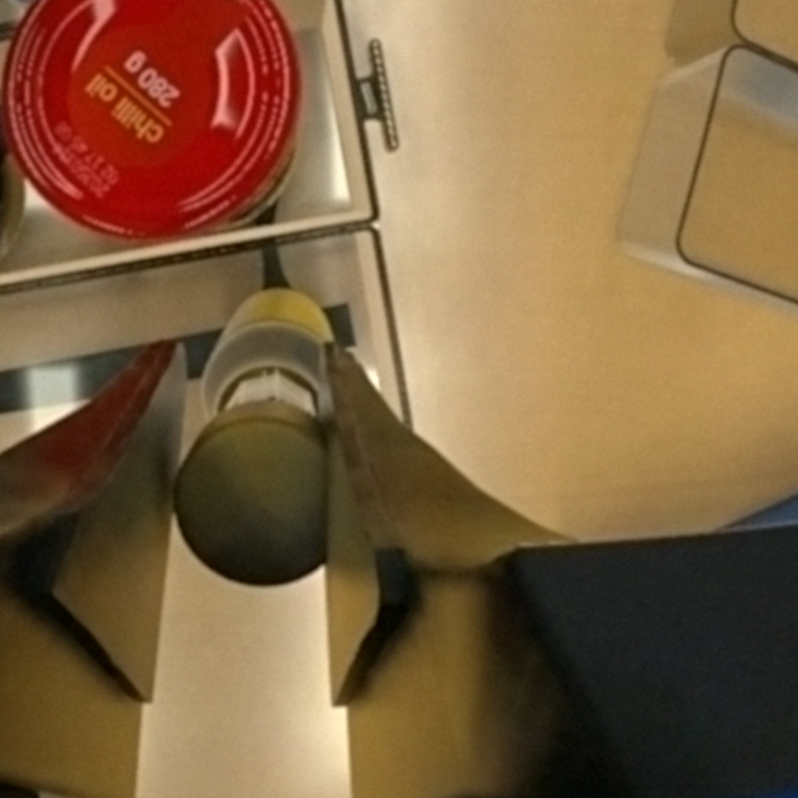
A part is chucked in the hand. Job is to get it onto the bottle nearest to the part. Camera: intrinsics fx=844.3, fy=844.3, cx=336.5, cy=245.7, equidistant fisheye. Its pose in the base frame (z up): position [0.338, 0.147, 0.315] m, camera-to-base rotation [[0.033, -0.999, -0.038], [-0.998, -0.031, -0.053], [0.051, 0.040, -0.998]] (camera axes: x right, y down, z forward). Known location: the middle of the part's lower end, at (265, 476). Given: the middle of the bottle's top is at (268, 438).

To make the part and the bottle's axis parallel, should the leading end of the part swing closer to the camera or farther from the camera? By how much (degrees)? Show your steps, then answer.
If it were straight, the part would be seen about 18° from end-on
It's seen about 14° from end-on
Its rear end leans 18 - 14 = 4° closer to the camera, so its leading end points farther from the camera
Final answer: Closer, 4°
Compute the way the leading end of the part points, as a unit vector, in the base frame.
[-0.07, 0.00, -1.00]
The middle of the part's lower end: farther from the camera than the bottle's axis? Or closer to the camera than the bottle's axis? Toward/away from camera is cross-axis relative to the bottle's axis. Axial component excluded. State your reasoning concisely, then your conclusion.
Leading end at (265, 476), bottle at (268, 438)
Gap along the axis ≈ 31.2 mm
Pushed straight on, it lands at (270, 430)
Its miss has a component of 7.8 px closer to the camera
Scale that way ≈ 4.65 px/mm
Offset = 7.8 / 4.65 = 1.7 mm
Final answer: Closer
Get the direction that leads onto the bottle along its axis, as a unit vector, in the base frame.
[0.00, 0.00, -1.00]
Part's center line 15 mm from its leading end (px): (263, 499)
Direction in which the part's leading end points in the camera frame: [-0.05, 0.03, 1.00]
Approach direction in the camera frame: [-0.05, -0.04, 1.00]
